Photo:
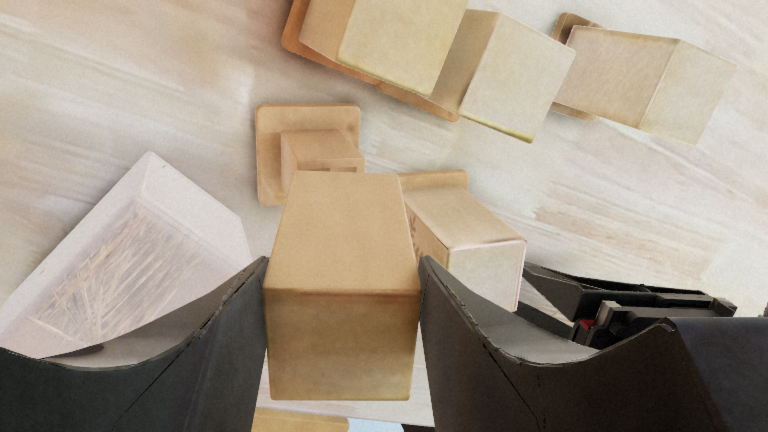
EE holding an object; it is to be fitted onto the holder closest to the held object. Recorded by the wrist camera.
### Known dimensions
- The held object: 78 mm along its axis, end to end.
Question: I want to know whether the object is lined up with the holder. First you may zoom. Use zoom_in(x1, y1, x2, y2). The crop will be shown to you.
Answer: zoom_in(180, 100, 490, 410)
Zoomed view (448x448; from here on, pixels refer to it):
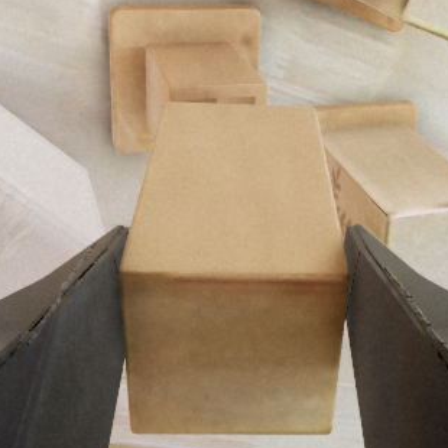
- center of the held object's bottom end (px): [238, 171]
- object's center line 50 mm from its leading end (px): [236, 275]
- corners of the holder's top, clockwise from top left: [169, 86], [269, 82], [265, 172], [169, 179]
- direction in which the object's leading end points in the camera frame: [-0.06, -0.47, 0.88]
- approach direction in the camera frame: [-0.32, -0.40, 0.86]
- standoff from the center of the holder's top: 25.1 mm
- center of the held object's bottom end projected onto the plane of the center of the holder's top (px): [218, 139]
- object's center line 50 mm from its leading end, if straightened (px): [293, 260]
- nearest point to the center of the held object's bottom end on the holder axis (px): [239, 162]

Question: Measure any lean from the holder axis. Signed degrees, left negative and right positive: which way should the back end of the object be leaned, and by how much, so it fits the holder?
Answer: +15°

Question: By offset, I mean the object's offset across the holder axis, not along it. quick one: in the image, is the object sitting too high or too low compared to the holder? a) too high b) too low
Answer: b

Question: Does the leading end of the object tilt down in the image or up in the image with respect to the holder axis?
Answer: up

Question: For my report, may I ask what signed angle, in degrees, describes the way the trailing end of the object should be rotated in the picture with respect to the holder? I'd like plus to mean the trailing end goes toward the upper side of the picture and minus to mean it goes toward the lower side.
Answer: +3°

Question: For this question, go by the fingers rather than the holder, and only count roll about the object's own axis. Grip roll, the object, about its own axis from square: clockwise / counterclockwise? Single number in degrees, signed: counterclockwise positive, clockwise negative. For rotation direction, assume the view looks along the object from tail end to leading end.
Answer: -2
